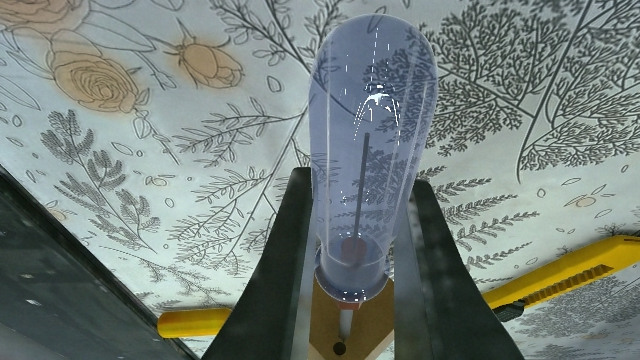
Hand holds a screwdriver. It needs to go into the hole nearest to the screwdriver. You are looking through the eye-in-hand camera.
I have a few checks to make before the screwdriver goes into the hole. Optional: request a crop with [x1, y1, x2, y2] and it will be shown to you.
[320, 260, 420, 360]
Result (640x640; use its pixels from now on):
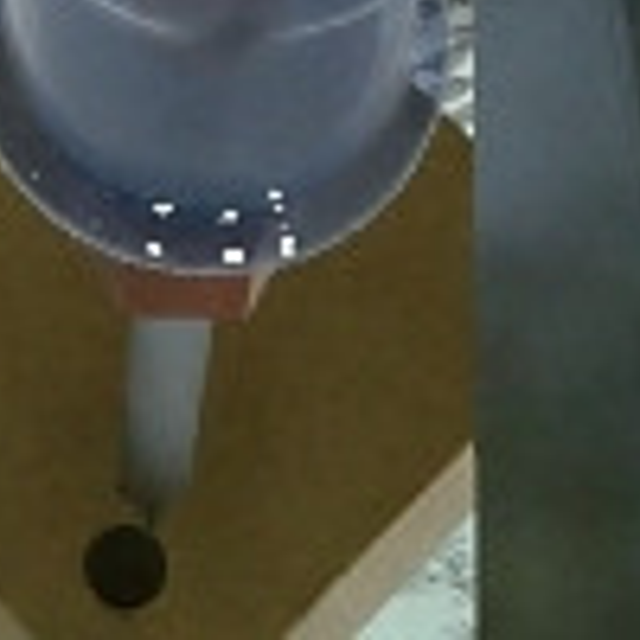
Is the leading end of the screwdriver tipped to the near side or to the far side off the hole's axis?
Far side
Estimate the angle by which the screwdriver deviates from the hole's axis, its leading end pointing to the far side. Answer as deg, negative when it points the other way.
2
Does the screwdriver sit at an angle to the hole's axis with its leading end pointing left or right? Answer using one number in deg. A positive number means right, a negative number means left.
1
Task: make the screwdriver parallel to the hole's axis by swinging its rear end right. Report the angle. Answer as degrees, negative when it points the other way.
1
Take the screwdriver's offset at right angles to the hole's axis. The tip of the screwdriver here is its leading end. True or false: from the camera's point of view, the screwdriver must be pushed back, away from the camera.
False
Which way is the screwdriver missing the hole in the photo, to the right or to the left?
It's missing it to the right.
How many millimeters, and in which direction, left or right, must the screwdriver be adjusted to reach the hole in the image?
1.0 mm, left
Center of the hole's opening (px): (125, 567)
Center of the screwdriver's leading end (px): (149, 508)
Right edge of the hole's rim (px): (166, 575)
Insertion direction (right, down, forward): [-0.01, 0.56, 0.83]
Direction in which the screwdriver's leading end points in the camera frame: [0.01, 0.54, 0.84]
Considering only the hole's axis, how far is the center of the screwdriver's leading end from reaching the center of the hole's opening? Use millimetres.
Unclear from nearly end-on: about 2 to 25 mm. A look from the side would settle it.
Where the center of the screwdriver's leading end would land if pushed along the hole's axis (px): (145, 536)
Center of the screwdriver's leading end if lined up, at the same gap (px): (129, 540)
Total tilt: 2 degrees
